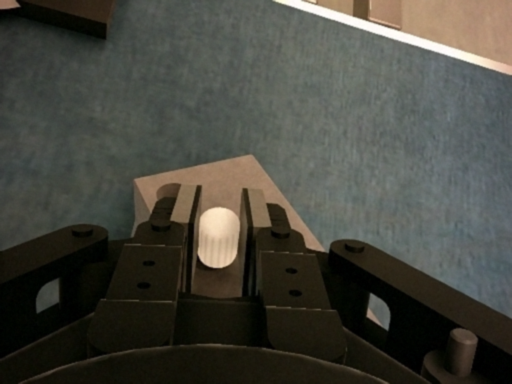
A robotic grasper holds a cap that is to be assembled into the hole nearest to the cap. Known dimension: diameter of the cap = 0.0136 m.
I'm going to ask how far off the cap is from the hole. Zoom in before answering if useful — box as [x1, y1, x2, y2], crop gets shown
[160, 180, 290, 310]
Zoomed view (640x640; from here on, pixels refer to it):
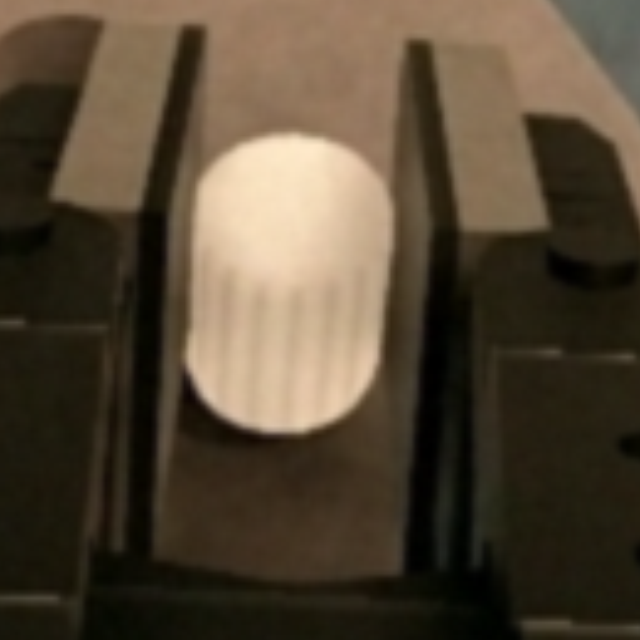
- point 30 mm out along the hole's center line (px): [257, 66]
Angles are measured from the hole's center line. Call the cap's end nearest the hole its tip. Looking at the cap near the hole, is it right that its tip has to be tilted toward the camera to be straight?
Yes
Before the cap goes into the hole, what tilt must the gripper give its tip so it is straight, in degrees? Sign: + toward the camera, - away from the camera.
+7°
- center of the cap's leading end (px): [280, 363]
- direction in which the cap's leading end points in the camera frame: [-0.10, 0.67, 0.73]
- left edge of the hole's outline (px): [135, 363]
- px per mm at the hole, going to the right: 13.6
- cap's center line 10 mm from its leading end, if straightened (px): [289, 265]
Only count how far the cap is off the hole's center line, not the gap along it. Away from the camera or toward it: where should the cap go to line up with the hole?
Away from it
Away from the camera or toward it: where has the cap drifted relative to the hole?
Toward it
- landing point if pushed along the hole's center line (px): [275, 417]
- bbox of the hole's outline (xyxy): [136, 300, 332, 446]
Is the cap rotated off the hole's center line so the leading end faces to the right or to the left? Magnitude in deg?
0°
